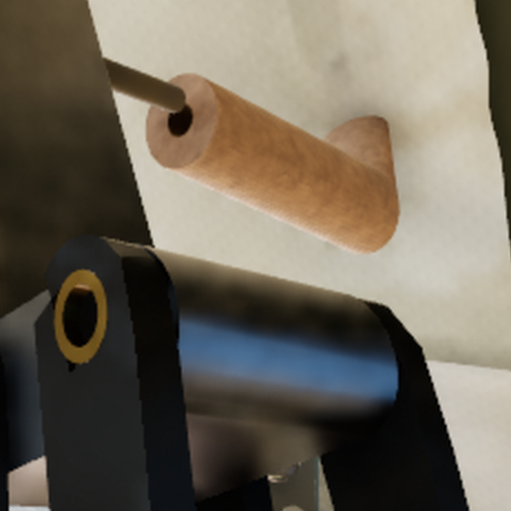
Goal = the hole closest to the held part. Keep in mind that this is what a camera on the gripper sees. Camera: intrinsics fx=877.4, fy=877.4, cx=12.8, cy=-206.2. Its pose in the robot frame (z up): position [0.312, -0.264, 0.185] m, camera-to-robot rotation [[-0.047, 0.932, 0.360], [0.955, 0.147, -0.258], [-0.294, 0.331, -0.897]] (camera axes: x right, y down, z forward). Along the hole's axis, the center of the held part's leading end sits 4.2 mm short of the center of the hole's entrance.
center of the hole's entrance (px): [180, 119]
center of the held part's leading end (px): [177, 100]
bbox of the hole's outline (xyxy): [168, 103, 192, 136]
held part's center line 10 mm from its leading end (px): [136, 84]
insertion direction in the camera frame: [0.76, 0.49, 0.43]
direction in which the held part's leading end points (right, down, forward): [0.81, 0.42, 0.41]
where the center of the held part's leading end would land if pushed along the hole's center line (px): [193, 108]
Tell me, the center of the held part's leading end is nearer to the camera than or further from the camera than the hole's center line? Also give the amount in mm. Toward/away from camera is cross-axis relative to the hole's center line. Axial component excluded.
2 mm nearer
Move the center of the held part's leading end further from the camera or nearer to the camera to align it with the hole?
further
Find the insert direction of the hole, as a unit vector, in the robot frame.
[0.58, 0.68, -0.45]
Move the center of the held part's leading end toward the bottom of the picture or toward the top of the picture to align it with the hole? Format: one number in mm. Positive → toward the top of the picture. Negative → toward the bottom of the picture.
-3
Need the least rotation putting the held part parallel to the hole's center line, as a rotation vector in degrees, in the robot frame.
[0, -3, -4]
